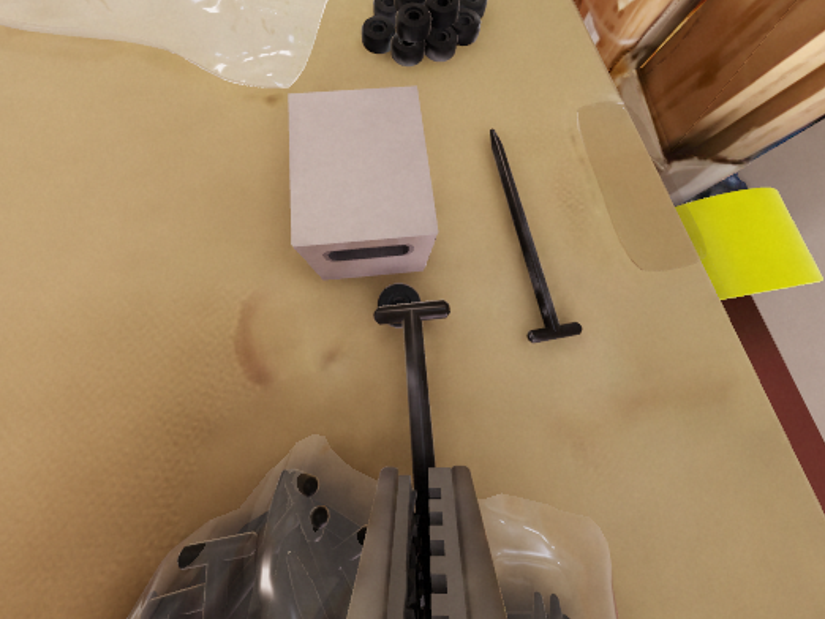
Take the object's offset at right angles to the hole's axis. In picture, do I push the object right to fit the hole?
No
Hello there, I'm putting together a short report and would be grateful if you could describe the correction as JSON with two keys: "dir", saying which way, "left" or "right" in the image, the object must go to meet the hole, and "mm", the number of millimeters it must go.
{"dir": "left", "mm": 10.1}
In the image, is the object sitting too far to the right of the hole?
Yes
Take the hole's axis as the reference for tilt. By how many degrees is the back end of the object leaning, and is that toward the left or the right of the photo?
2°, toward the left.
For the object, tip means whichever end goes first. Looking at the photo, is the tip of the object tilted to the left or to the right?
To the right.
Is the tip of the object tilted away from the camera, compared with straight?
Yes
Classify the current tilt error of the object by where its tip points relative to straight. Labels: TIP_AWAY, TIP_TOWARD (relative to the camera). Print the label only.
TIP_AWAY
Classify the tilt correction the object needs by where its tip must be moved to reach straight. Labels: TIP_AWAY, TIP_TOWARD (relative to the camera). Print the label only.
TIP_TOWARD
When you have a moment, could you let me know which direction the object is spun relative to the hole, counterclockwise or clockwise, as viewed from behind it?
Counterclockwise
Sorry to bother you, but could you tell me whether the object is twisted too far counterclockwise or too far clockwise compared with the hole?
Counterclockwise
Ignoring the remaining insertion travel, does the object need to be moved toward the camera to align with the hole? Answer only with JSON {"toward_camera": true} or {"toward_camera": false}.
{"toward_camera": false}
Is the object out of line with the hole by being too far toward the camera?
Yes
